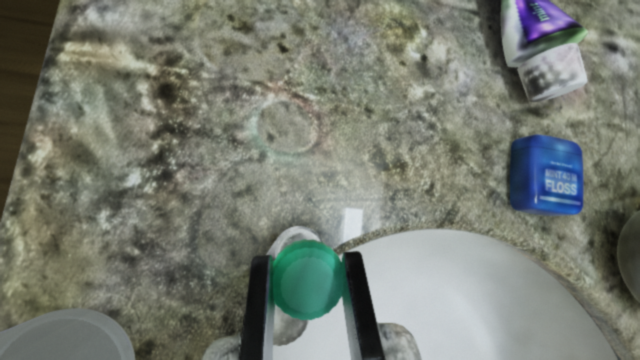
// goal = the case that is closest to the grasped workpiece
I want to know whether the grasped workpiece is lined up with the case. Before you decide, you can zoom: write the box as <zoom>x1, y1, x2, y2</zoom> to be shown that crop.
<zoom>210, 190, 370, 350</zoom>
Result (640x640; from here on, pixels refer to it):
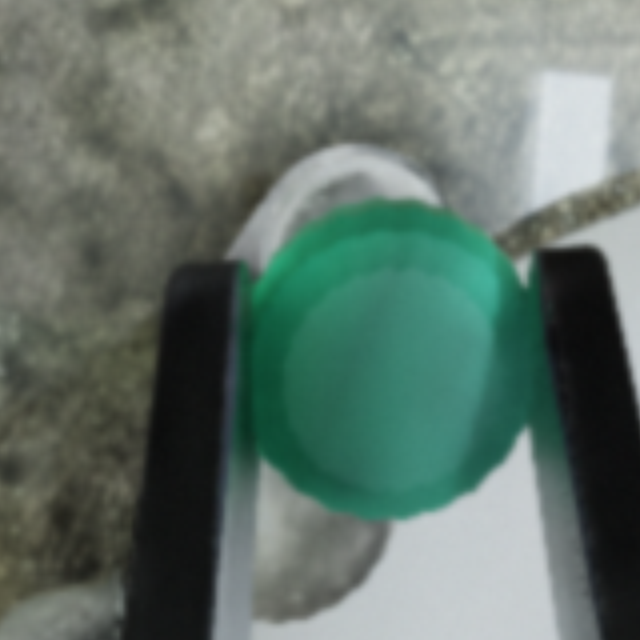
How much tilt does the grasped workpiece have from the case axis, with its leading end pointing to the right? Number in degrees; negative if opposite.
1
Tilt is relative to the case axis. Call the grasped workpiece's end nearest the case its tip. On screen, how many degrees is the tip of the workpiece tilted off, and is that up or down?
7°, up
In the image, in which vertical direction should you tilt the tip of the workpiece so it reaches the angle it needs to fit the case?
Down
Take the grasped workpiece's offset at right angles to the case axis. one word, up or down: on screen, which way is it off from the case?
down
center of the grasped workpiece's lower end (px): (388, 343)
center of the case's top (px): (359, 256)
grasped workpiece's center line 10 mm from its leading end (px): (393, 379)
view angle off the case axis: 9 degrees
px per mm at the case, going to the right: 7.3
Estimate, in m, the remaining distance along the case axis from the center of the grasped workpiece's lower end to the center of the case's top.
Hard to tell when looking along the axis: about 0.023 to 0.038 m. A side view would help.
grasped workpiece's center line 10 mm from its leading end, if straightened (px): (395, 367)
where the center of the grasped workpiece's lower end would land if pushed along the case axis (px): (371, 291)
